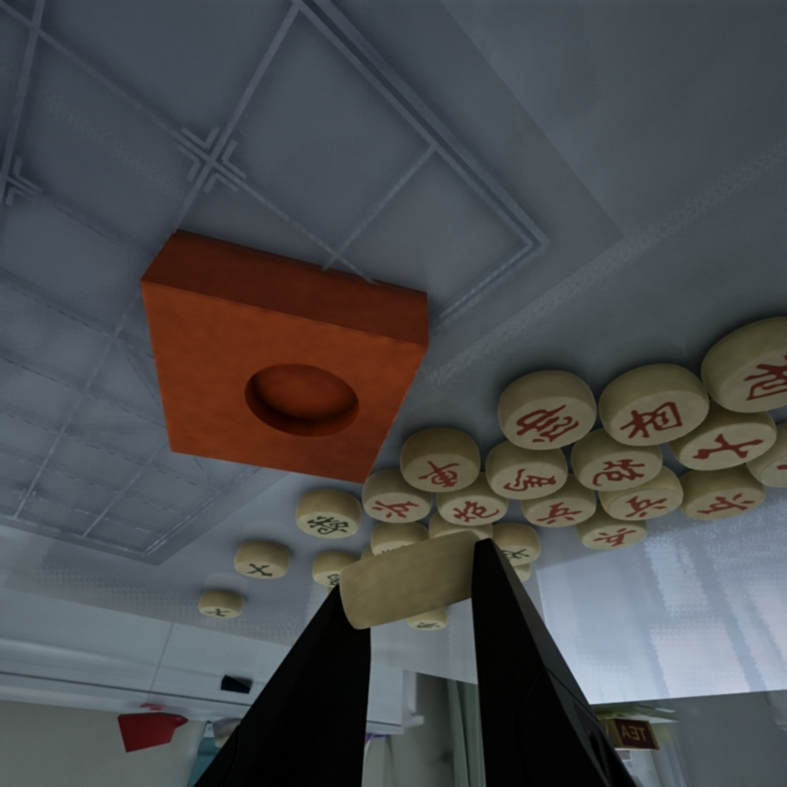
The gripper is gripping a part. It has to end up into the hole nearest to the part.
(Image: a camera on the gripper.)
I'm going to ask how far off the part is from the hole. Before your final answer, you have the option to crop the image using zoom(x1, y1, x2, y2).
zoom(230, 200, 720, 690)
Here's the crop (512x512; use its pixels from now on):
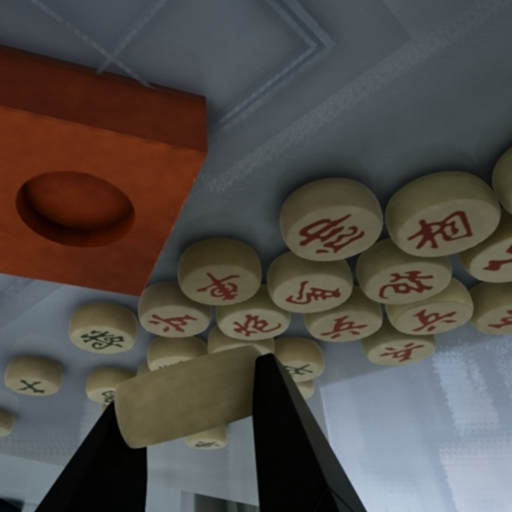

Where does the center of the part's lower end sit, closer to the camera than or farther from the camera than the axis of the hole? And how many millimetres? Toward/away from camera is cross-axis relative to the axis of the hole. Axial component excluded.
Closer, 8.0 mm

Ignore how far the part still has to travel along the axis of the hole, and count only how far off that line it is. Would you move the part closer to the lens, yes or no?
No

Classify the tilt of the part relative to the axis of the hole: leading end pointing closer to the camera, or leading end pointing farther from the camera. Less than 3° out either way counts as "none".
Closer

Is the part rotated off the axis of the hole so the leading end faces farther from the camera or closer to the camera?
Closer

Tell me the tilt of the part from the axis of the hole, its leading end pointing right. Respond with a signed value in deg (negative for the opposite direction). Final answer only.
-19
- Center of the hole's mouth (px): (75, 212)
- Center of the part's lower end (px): (186, 365)
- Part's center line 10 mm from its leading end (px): (198, 410)
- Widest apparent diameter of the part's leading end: 149 px
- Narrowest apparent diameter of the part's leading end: 10 px
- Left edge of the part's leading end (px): (113, 385)
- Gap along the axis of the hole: 49.1 mm
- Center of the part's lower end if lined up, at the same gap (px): (42, 366)
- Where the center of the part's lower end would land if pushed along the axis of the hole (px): (187, 208)
